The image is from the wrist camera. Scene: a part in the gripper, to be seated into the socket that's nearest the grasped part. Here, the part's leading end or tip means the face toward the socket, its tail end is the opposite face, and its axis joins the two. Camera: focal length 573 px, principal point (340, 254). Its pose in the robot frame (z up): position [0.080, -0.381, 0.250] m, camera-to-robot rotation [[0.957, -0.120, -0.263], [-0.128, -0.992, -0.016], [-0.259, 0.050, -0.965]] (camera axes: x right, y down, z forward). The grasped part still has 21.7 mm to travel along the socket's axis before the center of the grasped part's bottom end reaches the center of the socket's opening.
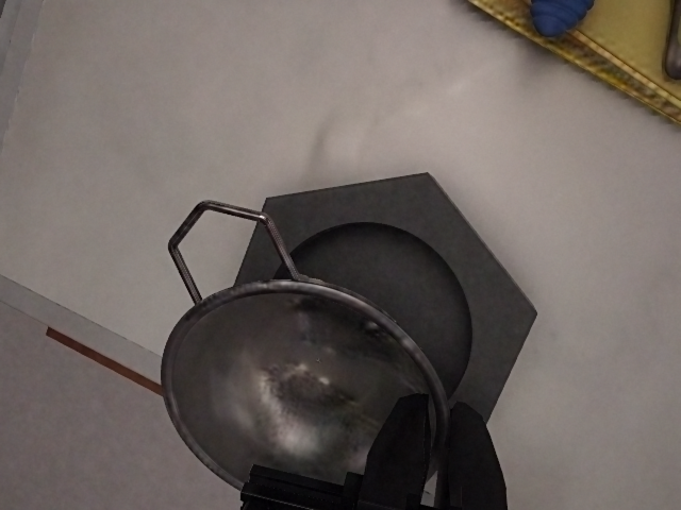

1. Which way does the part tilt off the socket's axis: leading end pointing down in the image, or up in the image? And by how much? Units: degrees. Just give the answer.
up, 23 deg
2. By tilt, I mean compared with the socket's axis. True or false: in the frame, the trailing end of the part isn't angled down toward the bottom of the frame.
False
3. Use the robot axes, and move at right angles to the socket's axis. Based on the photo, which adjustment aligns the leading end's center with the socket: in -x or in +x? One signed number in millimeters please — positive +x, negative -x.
+12.5
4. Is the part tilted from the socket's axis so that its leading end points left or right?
left
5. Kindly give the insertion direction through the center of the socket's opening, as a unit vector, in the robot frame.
[0.00, 0.00, -1.00]
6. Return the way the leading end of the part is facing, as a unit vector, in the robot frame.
[0.02, 0.39, -0.92]
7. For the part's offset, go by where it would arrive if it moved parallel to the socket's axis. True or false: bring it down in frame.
False
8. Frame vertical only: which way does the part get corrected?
Toward the top
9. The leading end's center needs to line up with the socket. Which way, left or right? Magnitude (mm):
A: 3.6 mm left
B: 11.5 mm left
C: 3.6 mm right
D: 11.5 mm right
D
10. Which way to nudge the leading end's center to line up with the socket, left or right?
right
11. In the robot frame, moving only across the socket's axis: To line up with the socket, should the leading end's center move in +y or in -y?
+y
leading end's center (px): (319, 360)
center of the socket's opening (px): (362, 329)
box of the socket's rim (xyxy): [263, 222, 471, 435]
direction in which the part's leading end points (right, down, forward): [0.20, -0.44, 0.88]
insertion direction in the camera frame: [0.26, -0.05, 0.96]
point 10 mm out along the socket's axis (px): (356, 333)
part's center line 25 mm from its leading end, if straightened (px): (297, 376)
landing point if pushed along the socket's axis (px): (334, 348)
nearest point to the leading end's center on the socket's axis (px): (349, 339)
